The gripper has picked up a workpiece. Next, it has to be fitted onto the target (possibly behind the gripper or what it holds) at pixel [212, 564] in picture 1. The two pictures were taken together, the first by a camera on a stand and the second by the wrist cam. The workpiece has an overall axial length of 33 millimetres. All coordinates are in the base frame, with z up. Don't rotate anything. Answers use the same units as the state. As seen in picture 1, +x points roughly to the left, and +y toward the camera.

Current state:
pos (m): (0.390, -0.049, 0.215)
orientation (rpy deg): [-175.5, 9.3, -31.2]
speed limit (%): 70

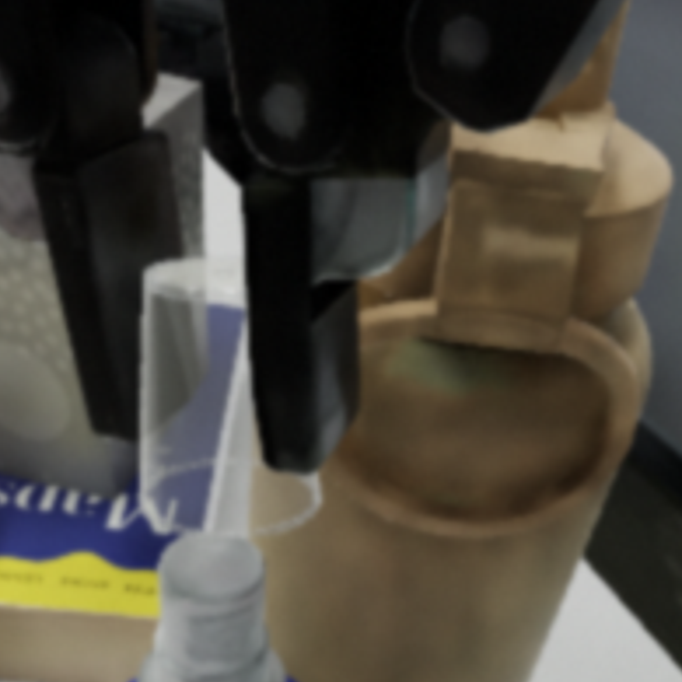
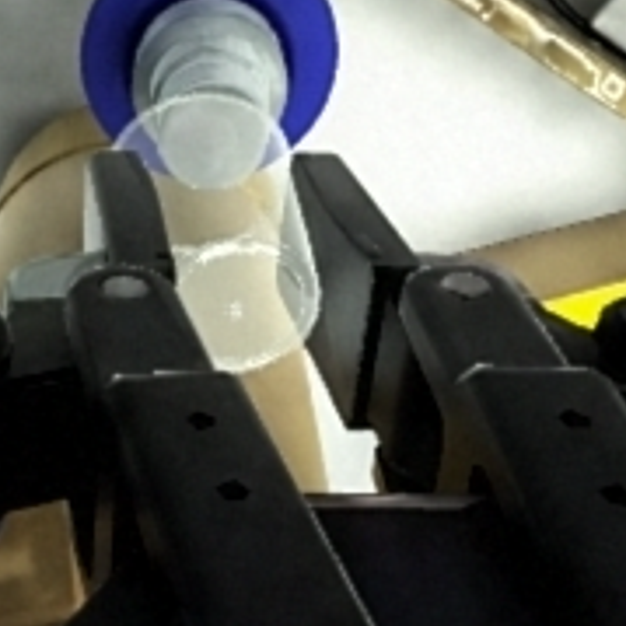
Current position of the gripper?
(0.390, -0.049, 0.215)
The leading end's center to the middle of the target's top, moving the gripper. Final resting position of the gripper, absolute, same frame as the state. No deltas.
(0.393, -0.049, 0.201)
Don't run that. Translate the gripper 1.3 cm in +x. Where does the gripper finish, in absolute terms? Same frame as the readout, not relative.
(0.403, -0.049, 0.215)
